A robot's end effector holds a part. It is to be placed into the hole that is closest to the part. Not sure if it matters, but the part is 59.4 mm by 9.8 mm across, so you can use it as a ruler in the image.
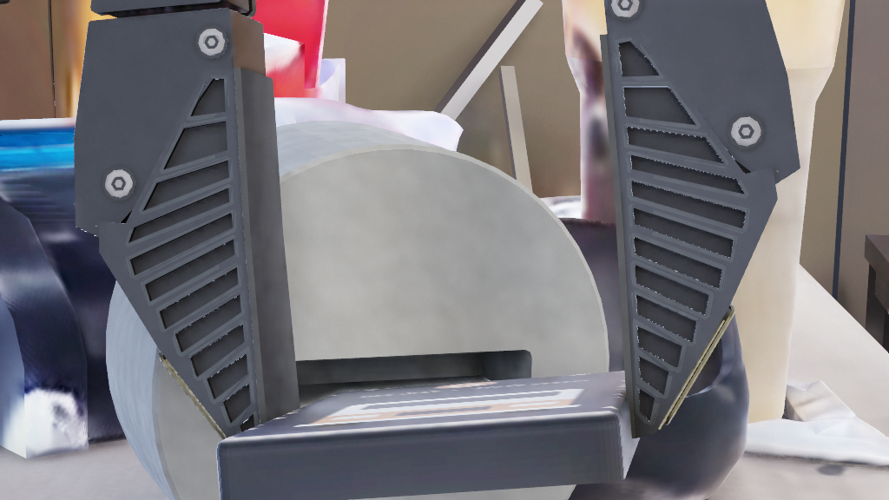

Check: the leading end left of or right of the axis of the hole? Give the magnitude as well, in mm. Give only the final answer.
10.9 mm right
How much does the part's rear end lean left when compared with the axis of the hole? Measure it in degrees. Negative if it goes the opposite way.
28
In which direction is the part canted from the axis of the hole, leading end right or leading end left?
right
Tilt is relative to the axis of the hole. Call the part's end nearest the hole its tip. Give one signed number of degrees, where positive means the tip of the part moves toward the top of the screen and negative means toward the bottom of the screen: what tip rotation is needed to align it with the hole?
9
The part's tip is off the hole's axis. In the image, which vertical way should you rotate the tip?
Up
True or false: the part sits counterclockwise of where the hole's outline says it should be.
True.
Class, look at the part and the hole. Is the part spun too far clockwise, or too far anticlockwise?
anticlockwise
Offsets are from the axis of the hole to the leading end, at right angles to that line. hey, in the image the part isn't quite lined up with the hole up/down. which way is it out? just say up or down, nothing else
up
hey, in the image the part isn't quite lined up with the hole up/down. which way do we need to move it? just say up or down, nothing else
down
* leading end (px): (488,406)
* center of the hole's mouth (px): (390,384)
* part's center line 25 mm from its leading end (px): (472,418)
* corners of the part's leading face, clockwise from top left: (335,391), (639,369), (644,421), (340,442)
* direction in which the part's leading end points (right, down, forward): [0.13, 0.00, 0.99]
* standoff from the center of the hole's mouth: 25.9 mm
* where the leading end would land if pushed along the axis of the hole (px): (441,376)
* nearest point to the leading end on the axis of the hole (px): (434,414)
